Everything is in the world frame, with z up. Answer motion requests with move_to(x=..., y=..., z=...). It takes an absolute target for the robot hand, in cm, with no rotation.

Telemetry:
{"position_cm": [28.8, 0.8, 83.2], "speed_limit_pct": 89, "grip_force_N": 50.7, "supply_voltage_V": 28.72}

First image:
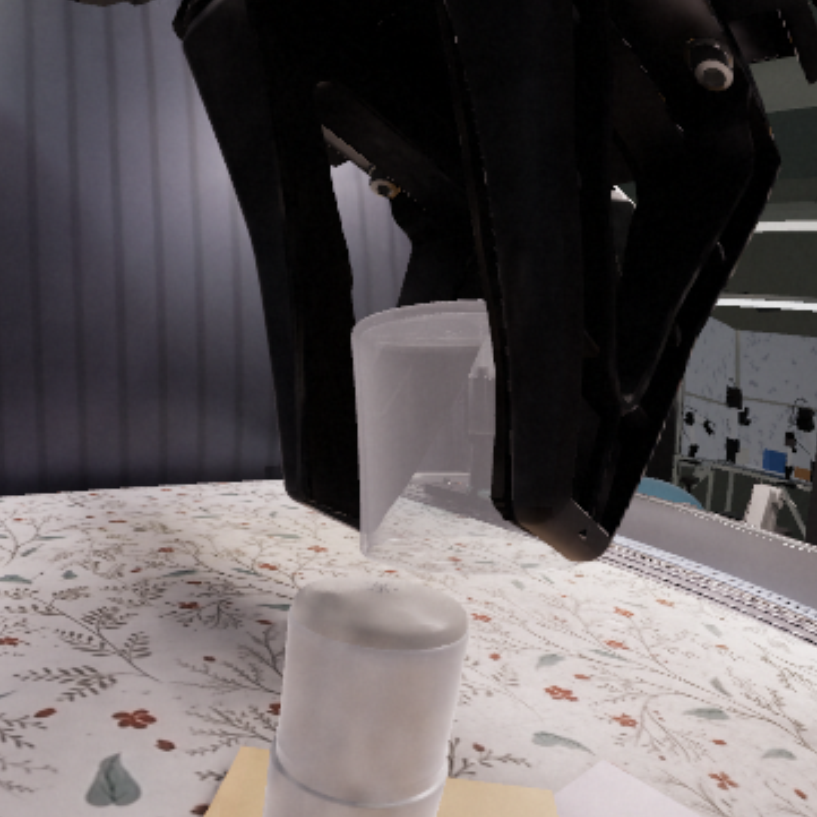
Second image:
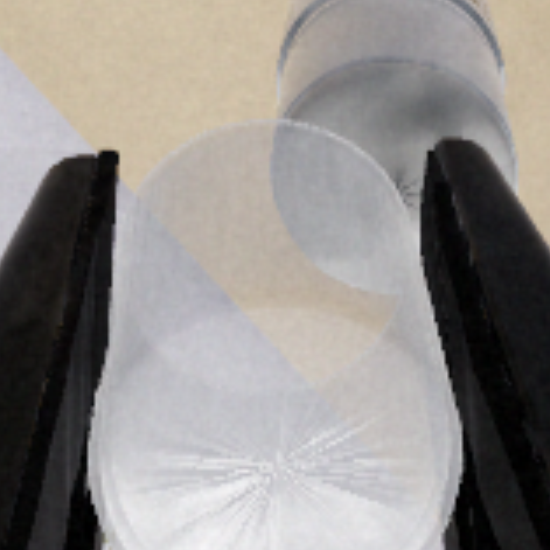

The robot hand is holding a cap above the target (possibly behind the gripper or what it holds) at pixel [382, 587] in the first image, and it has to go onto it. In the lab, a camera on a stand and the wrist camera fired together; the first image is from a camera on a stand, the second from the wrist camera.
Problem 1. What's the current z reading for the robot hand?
83.2 cm
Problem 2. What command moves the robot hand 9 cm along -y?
move_to(x=28.8, y=-8.2, z=83.2)
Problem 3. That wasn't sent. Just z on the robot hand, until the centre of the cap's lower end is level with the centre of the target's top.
move_to(x=28.8, y=0.8, z=82.5)
